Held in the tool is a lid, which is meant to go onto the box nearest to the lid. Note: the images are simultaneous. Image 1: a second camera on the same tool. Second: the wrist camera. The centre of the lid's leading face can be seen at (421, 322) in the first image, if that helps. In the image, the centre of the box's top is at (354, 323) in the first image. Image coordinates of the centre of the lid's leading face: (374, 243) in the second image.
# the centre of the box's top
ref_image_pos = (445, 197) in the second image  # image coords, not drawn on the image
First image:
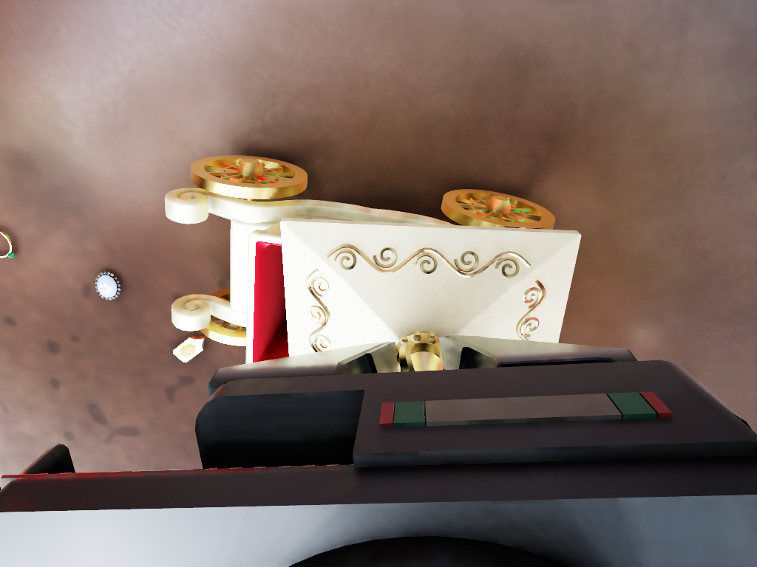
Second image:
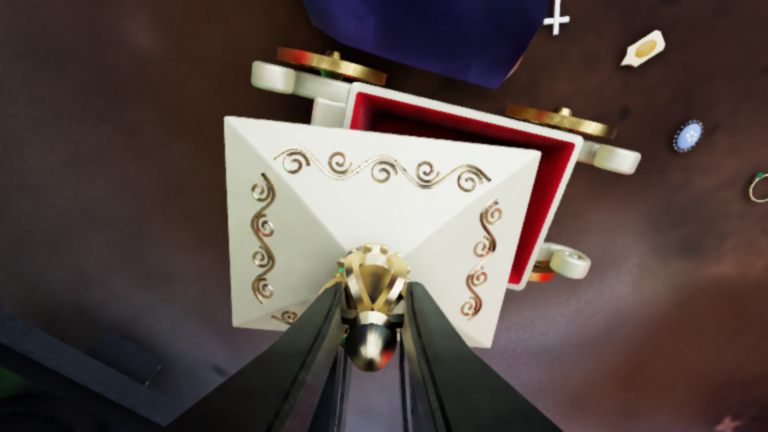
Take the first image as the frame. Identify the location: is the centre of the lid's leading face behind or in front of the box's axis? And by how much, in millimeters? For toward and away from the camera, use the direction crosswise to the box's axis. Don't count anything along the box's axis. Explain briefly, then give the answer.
The first image: leading end at (421, 322), box at (354, 323)
The second image: leading end at (374, 243), box at (445, 197)
Let g be the gap along the axis, d the offset away from the first image's camera, and s the offset to the right in the first image
s ≈ 26.0 mm
In the first image it looks -4.5 mm out along the axis: 0.53 g + 0.84 d - 0.1 s = -4.5
In the second image it looks 1.1 mm out along the axis: 0.32 g - 0.72 d - 0.61 s = 1.1
Solving: g = 19.8 mm, d = -14.8 mm
So: in front, 14.8 mm

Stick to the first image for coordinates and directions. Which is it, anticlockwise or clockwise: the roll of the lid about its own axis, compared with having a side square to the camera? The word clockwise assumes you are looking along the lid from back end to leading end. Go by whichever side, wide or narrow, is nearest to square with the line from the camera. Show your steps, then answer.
Across its leading end, its midline runs from (288, 315) to (557, 329)
Square to the camera, that would run from (289, 325) to (559, 319)
So it's rolled about 5° clockwise
So: clockwise

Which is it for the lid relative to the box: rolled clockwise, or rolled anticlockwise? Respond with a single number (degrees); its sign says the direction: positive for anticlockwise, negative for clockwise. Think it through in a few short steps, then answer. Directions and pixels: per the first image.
Across its leading end, its midline runs from (288, 315) to (557, 329)
Matched to the box, that would run from (288, 301) to (553, 343)
So it's rolled about 7° anticlockwise
So: +7
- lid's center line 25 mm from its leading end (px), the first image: (422, 362)
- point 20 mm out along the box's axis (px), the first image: (349, 351)
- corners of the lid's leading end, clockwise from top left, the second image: (228, 115), (537, 150), (487, 342), (236, 321)
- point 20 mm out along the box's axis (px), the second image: (455, 213)
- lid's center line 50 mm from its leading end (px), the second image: (370, 338)
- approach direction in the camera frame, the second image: [0.00, -0.33, 0.95]
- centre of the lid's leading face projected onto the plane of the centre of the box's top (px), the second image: (375, 223)
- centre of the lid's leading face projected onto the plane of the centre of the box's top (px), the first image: (420, 296)

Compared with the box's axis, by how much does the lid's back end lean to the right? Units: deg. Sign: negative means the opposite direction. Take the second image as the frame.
+1
